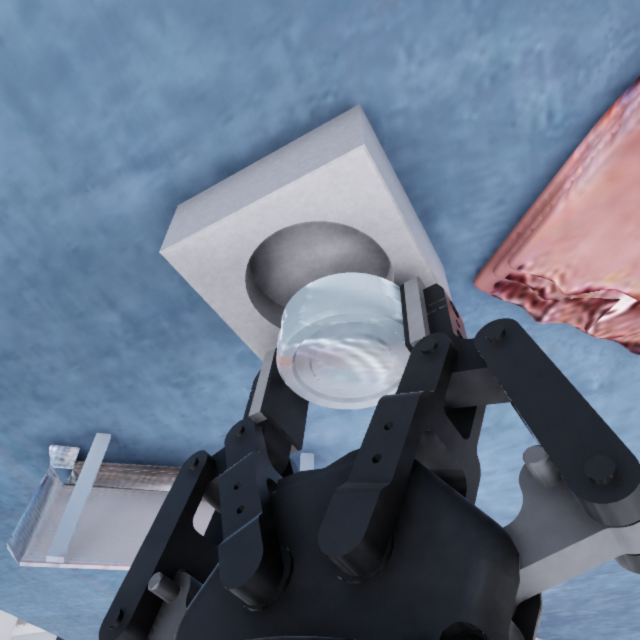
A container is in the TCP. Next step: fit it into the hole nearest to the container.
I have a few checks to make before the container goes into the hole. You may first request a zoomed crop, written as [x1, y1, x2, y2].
[150, 170, 490, 510]
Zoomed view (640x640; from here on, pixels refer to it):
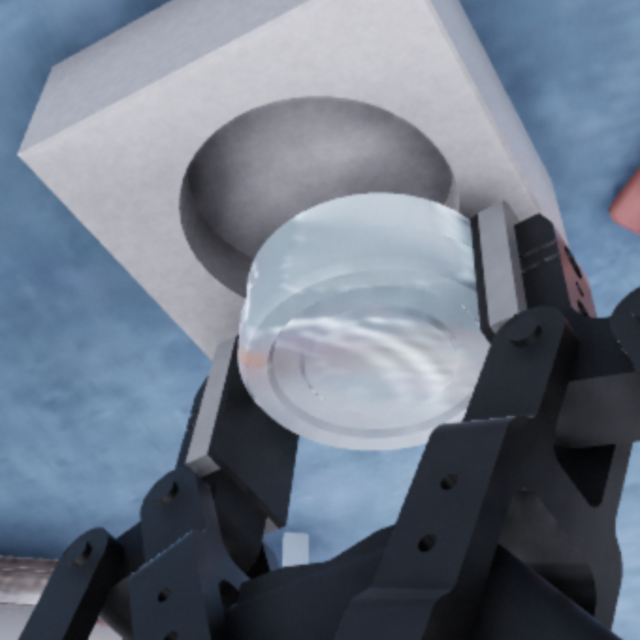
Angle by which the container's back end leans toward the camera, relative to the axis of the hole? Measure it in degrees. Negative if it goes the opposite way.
-0.5
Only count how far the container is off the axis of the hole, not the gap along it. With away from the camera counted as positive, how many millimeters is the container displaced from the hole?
16.7 mm
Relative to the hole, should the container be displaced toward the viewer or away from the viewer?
Toward the viewer
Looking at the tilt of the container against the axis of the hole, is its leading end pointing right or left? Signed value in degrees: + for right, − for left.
-1.5
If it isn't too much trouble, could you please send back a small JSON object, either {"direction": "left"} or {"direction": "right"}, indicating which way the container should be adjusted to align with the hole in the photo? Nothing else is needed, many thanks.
{"direction": "left"}
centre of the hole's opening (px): (319, 216)
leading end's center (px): (373, 286)
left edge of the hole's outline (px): (180, 218)
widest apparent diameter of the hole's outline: 280 px
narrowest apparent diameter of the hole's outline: 218 px
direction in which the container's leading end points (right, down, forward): [-0.02, -0.69, 0.73]
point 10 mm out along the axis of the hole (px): (318, 250)
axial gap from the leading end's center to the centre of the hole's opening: 2.2 mm
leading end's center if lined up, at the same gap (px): (319, 223)
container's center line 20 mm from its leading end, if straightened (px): (376, 359)
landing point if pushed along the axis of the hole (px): (373, 279)
